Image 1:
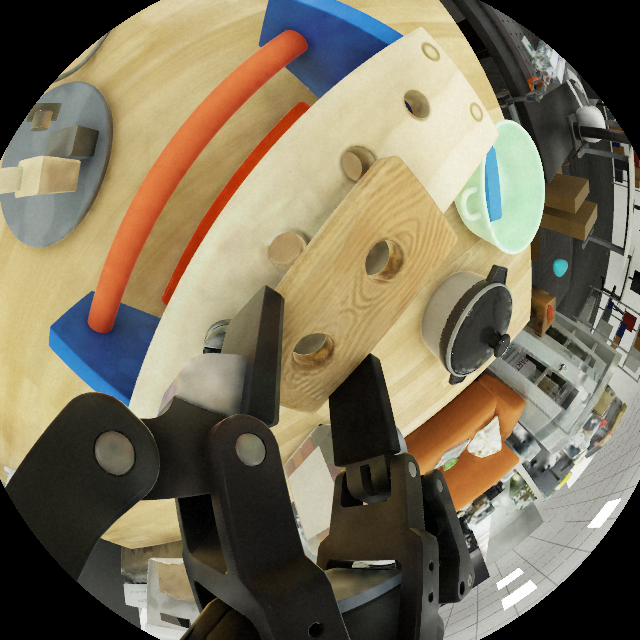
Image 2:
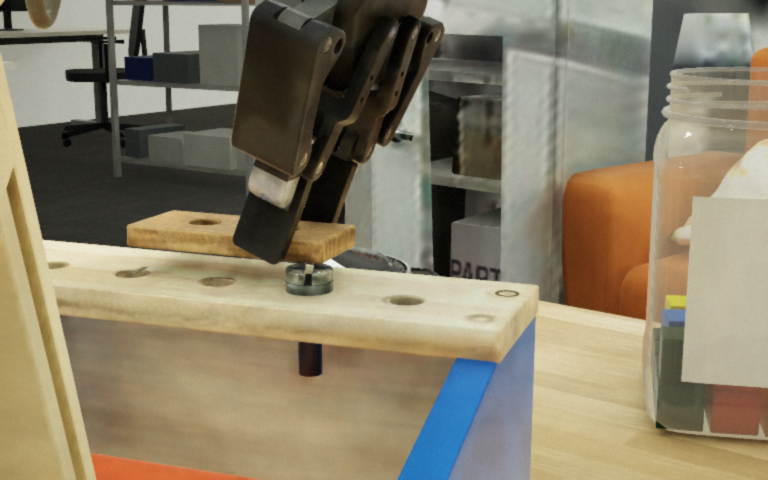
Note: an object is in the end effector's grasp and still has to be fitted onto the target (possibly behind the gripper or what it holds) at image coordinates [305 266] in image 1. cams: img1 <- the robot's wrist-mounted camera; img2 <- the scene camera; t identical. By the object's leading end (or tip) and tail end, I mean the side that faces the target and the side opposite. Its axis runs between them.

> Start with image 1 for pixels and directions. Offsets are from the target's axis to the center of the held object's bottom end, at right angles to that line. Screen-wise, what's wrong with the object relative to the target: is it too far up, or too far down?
It's too far down on the screen.
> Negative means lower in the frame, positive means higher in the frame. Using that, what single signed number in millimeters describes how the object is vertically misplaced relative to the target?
-8.1 mm
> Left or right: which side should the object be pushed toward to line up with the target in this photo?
left
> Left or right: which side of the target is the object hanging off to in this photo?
right
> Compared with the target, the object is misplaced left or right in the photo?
Right
